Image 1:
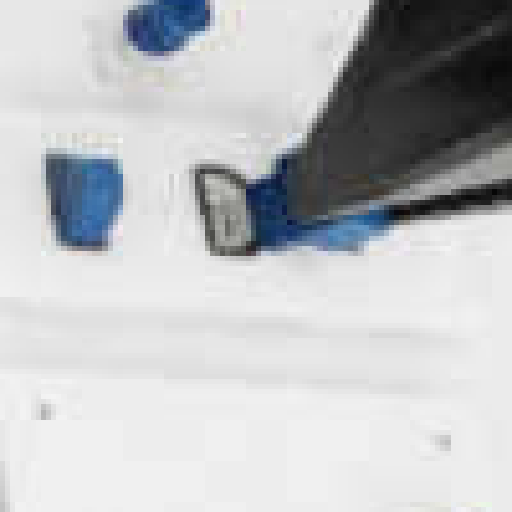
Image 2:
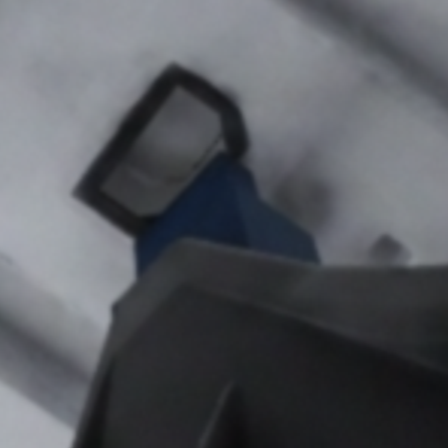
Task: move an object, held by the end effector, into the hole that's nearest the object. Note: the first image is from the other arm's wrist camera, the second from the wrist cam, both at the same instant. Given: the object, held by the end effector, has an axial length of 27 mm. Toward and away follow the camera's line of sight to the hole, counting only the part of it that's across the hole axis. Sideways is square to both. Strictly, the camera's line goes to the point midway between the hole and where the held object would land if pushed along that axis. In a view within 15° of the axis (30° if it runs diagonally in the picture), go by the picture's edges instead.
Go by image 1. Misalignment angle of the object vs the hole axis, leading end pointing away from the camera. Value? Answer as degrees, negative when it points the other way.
-13.0
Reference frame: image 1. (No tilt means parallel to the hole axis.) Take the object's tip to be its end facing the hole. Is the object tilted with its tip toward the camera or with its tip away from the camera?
It's tilted 13.0° with its tip toward the camera.
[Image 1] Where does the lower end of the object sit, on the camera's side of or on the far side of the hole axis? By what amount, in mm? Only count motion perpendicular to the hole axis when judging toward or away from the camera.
far side, 4.9 mm
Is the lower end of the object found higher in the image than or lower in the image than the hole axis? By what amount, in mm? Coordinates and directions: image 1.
lower, 5.5 mm
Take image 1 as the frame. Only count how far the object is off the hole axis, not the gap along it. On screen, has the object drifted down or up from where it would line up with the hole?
Down
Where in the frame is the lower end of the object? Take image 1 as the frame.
(264, 221)
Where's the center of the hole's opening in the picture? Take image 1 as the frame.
(229, 211)
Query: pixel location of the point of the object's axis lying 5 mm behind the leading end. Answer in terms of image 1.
(281, 214)
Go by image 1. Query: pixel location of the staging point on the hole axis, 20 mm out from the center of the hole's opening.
(280, 185)
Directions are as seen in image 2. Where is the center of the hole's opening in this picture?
(168, 161)
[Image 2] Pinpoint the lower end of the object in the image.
(200, 213)
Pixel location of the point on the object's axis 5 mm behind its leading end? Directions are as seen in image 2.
(205, 237)
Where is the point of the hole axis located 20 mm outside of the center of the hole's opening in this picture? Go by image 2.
(139, 248)
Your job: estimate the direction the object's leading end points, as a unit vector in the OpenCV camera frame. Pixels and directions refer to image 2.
[-0.07, -0.36, 0.93]
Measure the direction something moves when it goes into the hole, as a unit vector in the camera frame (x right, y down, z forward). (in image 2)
[0.15, -0.30, 0.94]
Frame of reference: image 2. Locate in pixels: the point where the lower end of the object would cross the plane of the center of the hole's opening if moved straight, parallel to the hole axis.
(202, 207)
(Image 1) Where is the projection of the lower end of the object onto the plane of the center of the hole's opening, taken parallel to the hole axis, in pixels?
(260, 223)
